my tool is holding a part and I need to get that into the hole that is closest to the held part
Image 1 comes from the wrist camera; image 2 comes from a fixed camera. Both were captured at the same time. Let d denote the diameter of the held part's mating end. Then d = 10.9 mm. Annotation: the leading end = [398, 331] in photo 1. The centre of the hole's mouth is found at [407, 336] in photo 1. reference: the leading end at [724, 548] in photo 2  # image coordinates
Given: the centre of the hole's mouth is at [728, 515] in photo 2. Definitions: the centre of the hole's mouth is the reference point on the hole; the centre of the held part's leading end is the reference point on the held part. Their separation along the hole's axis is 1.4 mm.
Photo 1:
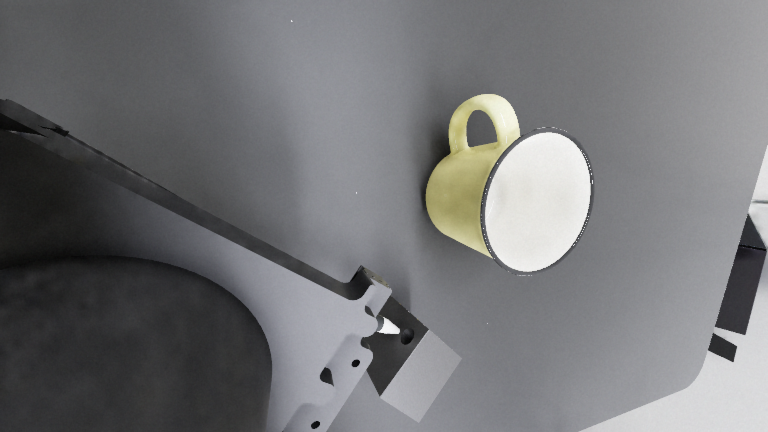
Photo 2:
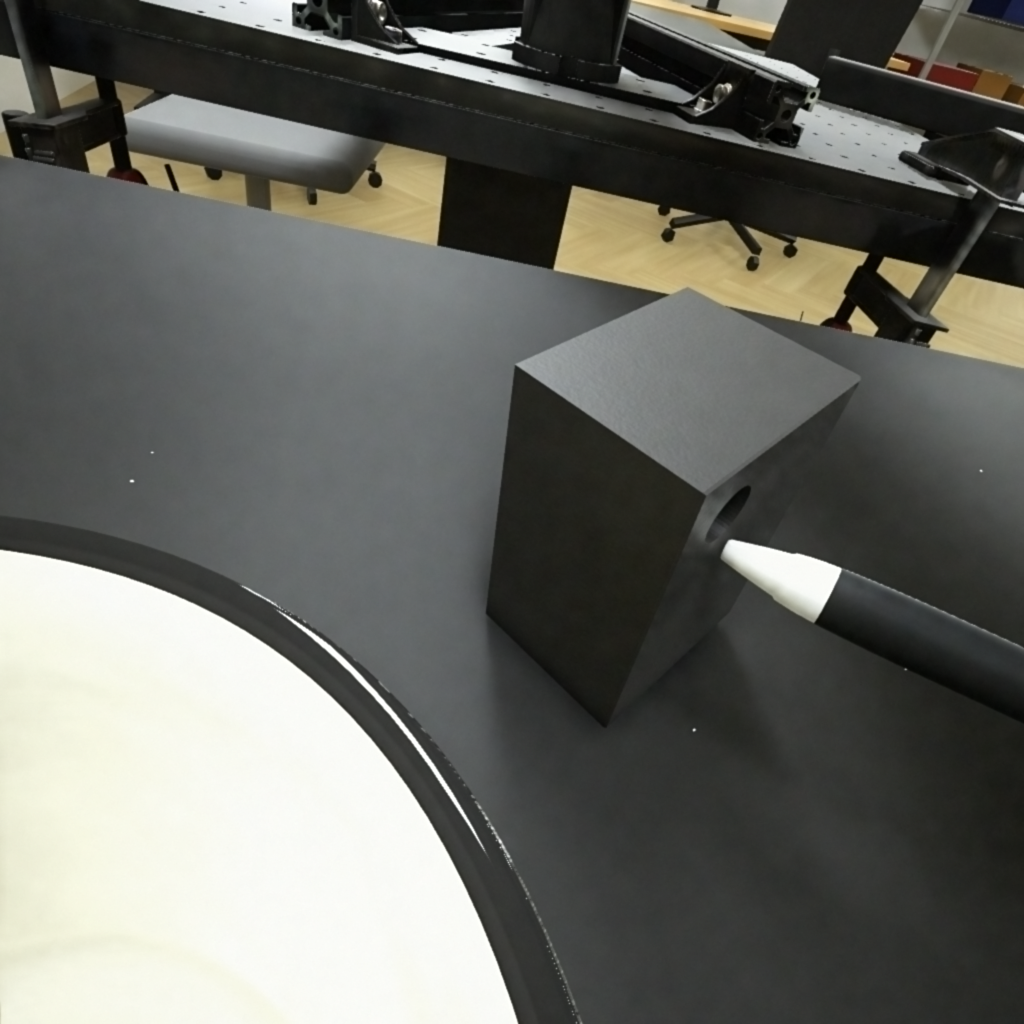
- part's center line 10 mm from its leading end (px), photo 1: [388, 327]
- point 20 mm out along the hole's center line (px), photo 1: [389, 321]
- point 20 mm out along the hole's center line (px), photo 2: [835, 588]
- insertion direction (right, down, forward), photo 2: [-0.68, -0.57, 0.46]
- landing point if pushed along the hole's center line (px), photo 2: [718, 544]
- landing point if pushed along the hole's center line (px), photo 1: [399, 332]
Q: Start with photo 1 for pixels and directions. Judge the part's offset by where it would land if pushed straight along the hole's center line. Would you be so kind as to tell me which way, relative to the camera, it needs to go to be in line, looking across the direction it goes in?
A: Toward the camera
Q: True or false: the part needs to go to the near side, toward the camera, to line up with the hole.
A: True
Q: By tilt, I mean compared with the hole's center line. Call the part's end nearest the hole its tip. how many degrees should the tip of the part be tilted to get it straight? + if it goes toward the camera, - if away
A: +3°
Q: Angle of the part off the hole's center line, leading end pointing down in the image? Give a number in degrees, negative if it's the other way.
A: -13
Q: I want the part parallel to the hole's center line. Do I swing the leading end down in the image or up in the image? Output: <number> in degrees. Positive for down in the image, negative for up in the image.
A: 13
